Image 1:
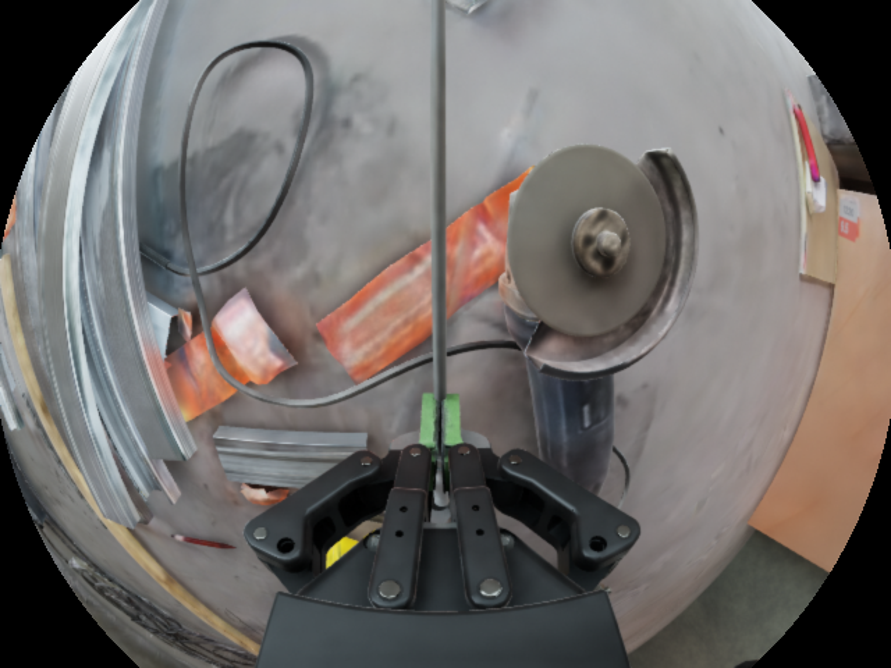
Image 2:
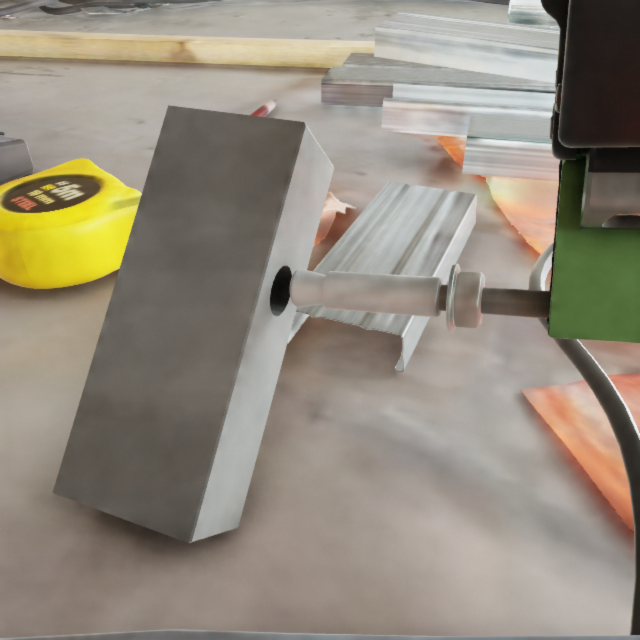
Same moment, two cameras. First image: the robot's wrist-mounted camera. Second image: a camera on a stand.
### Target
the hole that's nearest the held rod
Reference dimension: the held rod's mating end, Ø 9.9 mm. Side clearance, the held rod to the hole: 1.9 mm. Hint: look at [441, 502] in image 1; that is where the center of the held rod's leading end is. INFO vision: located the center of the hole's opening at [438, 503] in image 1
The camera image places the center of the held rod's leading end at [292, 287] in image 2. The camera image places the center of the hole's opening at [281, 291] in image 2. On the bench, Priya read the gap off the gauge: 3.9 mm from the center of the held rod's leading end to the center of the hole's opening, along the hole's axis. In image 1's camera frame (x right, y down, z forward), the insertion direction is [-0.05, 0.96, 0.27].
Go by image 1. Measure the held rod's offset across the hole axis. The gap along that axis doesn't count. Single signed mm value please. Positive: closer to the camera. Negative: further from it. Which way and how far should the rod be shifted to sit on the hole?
-2.4
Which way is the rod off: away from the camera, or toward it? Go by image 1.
toward
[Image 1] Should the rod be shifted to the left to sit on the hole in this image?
Yes
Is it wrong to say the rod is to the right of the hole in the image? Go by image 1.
No
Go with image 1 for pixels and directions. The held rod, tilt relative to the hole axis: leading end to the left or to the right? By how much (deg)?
right, 3°
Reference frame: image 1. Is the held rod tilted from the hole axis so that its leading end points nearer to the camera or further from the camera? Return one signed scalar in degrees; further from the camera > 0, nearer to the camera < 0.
7
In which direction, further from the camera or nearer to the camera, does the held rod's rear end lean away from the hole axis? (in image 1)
nearer
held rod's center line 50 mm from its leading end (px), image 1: [440, 449]
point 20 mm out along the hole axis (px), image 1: [440, 482]
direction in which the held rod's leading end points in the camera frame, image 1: [0.00, 0.92, 0.38]
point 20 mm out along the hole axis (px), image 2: [353, 306]
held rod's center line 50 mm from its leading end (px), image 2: [492, 301]
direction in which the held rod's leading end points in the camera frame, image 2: [-0.94, -0.08, 0.32]
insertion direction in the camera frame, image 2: [-0.92, -0.21, 0.32]
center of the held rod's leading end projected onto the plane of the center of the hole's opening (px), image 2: [278, 284]
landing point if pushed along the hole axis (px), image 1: [441, 506]
